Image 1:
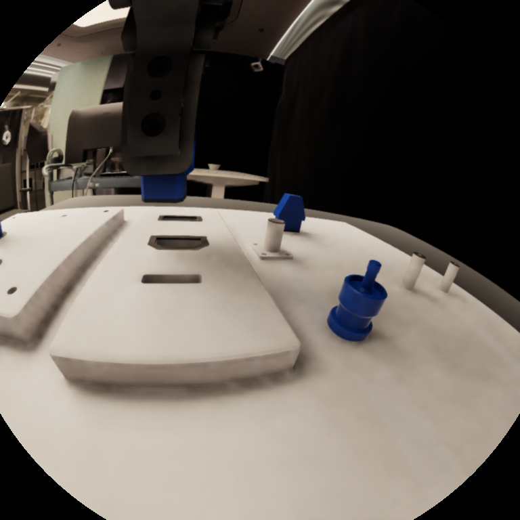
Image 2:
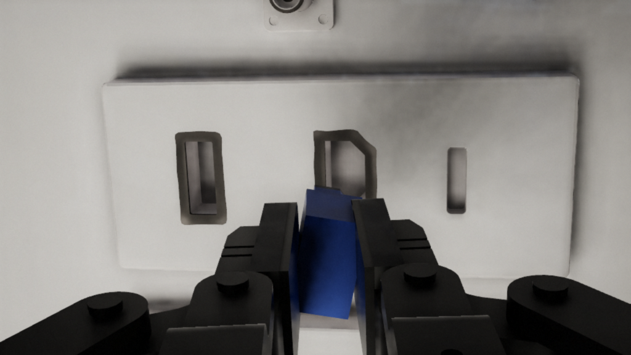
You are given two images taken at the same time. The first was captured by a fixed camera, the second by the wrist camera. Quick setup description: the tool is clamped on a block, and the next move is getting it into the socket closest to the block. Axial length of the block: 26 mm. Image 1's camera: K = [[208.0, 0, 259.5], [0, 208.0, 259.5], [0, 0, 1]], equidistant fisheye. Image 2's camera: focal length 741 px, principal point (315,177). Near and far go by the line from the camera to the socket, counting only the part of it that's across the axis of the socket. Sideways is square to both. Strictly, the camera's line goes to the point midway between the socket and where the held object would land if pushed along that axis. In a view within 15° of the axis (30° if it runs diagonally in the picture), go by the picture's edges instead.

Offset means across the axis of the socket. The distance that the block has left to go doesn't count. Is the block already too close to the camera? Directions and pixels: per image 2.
No
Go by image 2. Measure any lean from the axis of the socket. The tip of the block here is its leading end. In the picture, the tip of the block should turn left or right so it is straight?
right
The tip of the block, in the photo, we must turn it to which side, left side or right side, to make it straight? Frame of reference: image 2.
right
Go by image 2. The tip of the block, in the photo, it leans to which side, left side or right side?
left
